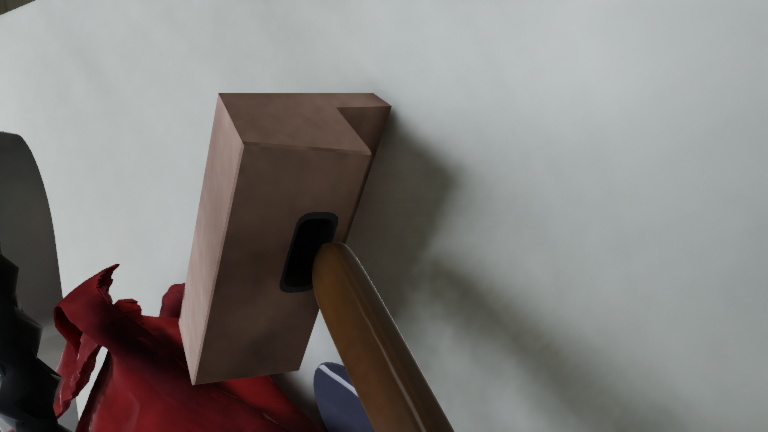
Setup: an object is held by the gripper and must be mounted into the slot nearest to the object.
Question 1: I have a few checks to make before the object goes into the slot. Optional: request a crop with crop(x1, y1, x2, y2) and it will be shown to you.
crop(140, 122, 450, 432)
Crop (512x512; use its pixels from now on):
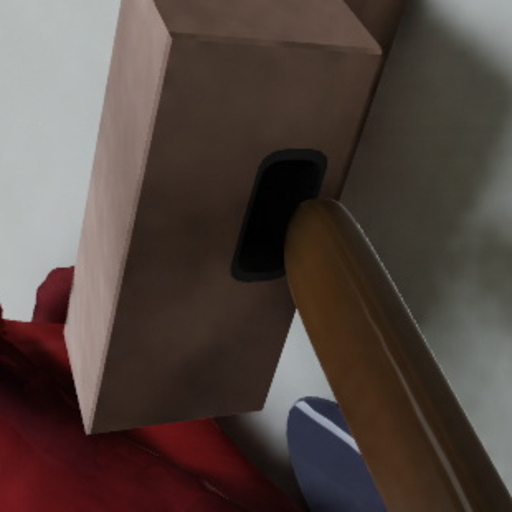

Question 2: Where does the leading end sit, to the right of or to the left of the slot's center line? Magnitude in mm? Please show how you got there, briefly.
Leading end at (303, 217), slot at (277, 218)
Gap along the axis ≈ 1.0 mm
Pushed straight in, it lands at (300, 213)
Its miss has a component of 22.4 px to the right
Scale that way ≈ 6.86 px/mm
Offset = 22.4 / 6.86 = 3.3 mm
=> 3.3 mm right

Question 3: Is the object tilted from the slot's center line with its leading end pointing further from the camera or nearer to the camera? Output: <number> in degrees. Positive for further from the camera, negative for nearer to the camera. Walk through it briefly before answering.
Leading end at (303, 217)
30 mm back along its center line: (380, 378)
If it were straight, that would be at (384, 367)
The difference has a component of 8.3 px further from the camera
At about 4.6 px/mm, that's 8.3 / 4.6 = 1.8 mm
Its back end leans asin(1.8 / 30) = 3° that way, so its leading end points nearer to the camera
=> -3

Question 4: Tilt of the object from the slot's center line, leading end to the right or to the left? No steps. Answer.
right

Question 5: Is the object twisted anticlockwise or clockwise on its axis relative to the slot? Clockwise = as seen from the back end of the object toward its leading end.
anticlockwise

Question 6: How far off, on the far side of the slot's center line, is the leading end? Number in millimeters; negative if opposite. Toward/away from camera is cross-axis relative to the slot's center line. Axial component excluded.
1.3

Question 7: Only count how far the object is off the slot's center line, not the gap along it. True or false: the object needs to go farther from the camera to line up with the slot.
False
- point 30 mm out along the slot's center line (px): (355, 368)
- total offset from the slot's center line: 3.5 mm
